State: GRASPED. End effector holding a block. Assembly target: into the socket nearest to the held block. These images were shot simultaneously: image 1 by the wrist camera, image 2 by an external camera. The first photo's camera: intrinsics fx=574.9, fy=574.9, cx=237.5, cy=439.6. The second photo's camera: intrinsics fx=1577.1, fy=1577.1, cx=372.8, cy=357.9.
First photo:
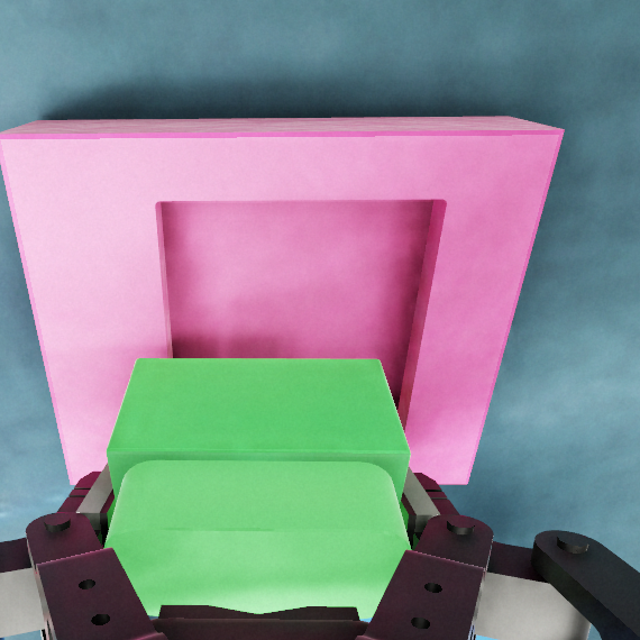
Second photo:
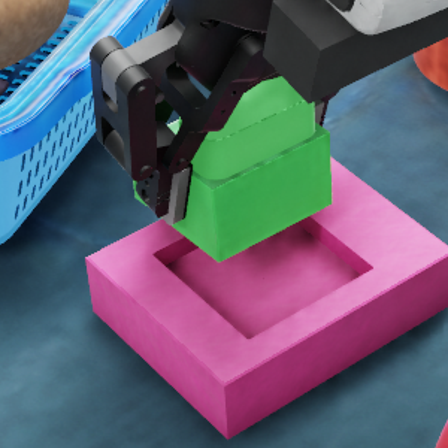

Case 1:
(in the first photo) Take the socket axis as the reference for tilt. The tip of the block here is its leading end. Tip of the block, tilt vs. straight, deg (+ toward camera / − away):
3.8°
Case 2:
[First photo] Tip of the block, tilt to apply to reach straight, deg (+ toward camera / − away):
-3.8°
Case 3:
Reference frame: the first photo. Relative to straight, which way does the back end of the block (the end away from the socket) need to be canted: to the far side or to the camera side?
Camera side
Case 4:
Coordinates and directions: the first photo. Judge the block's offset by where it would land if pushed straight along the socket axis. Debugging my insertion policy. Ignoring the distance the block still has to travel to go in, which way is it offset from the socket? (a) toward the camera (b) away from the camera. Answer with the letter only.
b
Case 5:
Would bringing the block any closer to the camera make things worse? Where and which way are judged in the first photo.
No
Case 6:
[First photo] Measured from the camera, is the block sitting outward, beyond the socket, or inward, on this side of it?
Outward
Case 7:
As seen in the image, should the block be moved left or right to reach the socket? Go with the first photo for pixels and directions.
Right
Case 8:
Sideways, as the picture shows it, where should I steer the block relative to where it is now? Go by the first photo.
Further right
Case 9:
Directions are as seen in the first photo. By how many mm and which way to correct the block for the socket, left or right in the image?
13.2 mm right
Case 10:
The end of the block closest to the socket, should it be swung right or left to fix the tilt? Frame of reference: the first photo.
It should be swung left.
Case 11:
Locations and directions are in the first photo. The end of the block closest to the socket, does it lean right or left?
It leans right.
